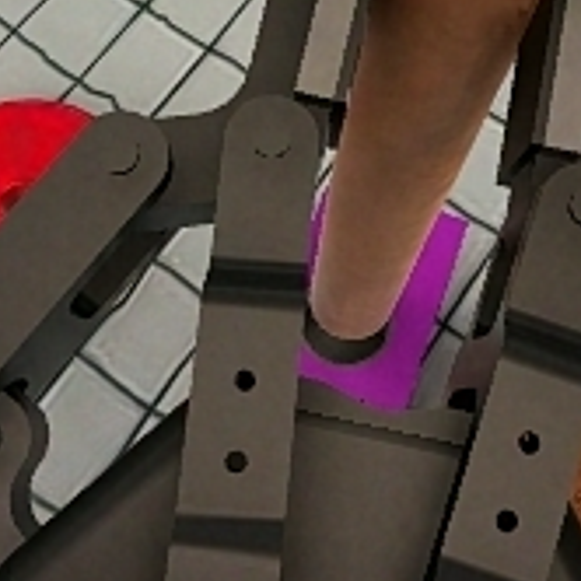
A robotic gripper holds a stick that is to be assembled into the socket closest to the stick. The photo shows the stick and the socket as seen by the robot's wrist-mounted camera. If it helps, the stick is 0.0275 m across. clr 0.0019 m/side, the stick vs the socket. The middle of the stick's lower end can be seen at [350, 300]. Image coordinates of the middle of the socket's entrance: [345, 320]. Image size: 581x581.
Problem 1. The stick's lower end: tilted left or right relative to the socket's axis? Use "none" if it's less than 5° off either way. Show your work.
Lower end at [350, 300]
50 mm back along its center line: [367, 249]
If it were straight, that would be at [365, 247]
The difference has a component of 2.4 px right
At about 3.56 px/mm, that's 2.4 / 3.56 = 0.7 mm
Its rear end leans asin(0.7 / 50) = 1° that way, so its lower end points left
Final answer: none

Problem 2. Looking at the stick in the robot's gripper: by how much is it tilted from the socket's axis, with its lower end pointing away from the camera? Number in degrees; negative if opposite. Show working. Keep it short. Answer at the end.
Lower end at [350, 300]
50 mm back along its center line: [367, 249]
If it were straight, that would be at [365, 247]
The difference has a component of 1.3 px closer to the camera
At about 3.31 px/mm, that's 1.3 / 3.31 = 0.4 mm
Its rear end leans asin(0.4 / 50) = 0° that way
Final answer: 0
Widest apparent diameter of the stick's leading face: 83 px
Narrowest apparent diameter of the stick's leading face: 79 px
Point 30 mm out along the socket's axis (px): [352, 294]
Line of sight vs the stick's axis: 18°
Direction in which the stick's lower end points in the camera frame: [-0.07, 0.36, 0.93]

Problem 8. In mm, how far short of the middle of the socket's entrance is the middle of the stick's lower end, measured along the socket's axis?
Unclear at this size: roughly 10 to 43 mm. A closer look would help.
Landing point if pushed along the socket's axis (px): [345, 319]
